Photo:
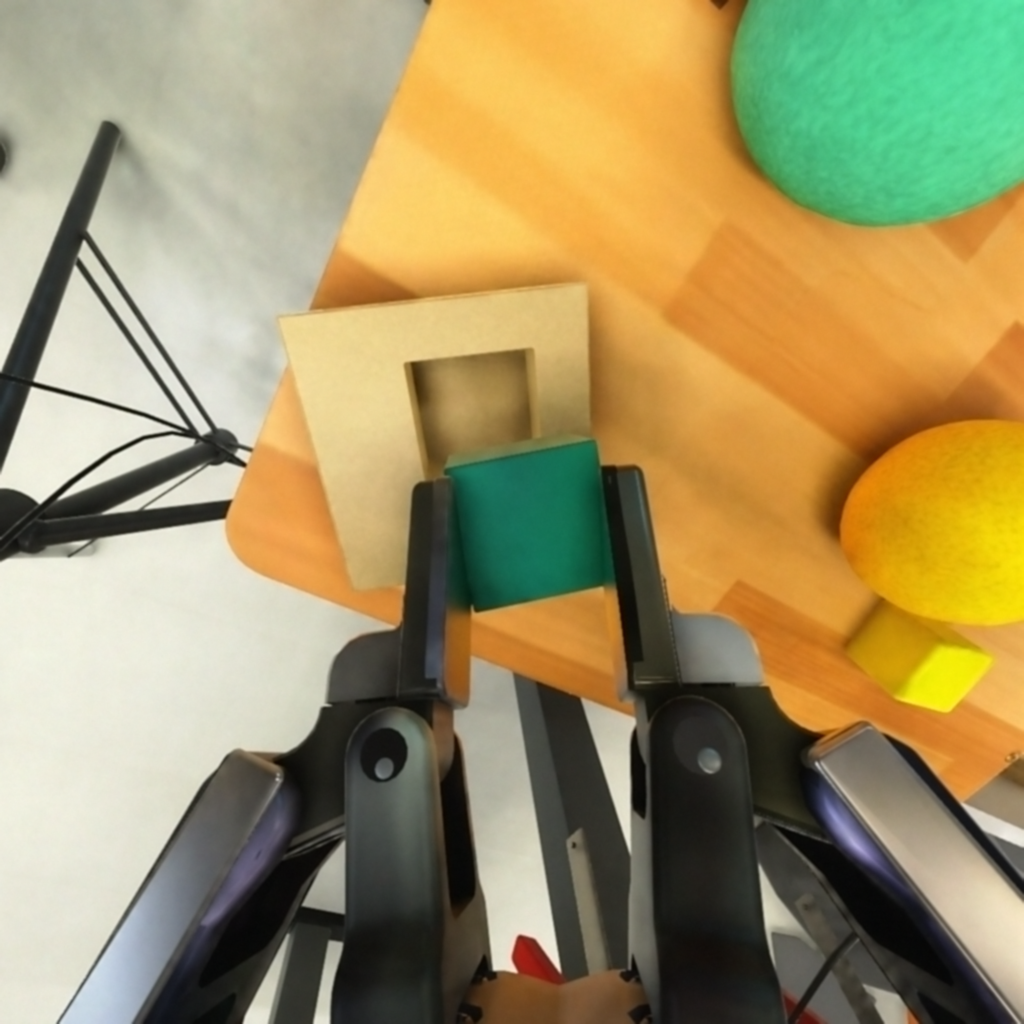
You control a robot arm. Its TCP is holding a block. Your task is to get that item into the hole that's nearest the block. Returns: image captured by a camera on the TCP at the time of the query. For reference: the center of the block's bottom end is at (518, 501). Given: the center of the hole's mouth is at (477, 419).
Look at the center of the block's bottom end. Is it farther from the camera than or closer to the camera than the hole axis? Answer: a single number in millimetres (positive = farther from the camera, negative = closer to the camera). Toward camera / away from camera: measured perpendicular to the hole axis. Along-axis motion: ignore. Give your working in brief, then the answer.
Leading end at (518, 501), hole at (477, 419)
Gap along the axis ≈ 11.8 mm
Pushed straight in, it lands at (512, 484)
Its miss has a component of 72.1 px farther from the camera
Scale that way ≈ 3.65 px/mm
Offset = 72.1 / 3.65 = 19.8 mm
=> 19.8
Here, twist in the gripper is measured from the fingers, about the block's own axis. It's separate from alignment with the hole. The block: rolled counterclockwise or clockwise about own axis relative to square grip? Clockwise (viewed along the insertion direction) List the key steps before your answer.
Across its leading end, its midline runs from (460, 513) to (575, 490)
Square in the fingers, that would run from (459, 508) to (575, 495)
So it's rolled about 5° counterclockwise
=> counterclockwise
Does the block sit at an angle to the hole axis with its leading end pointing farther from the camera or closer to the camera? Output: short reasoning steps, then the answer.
If it were straight, the block would be seen about 24° from end-on
It's seen about 12° from end-on
Its back end leans 24 - 12 = 12° closer to the camera, so its leading end points farther from the camera
=> farther
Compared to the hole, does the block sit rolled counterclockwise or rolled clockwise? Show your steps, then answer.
Across its leading end, its midline runs from (460, 513) to (575, 490)
Matched to the hole, that would run from (459, 509) to (575, 493)
So it's rolled about 4° counterclockwise
=> counterclockwise
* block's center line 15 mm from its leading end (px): (525, 513)
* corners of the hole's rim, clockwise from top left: (402, 362), (534, 347), (543, 469), (425, 485)
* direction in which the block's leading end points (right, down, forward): [-0.09, -0.20, 0.98]
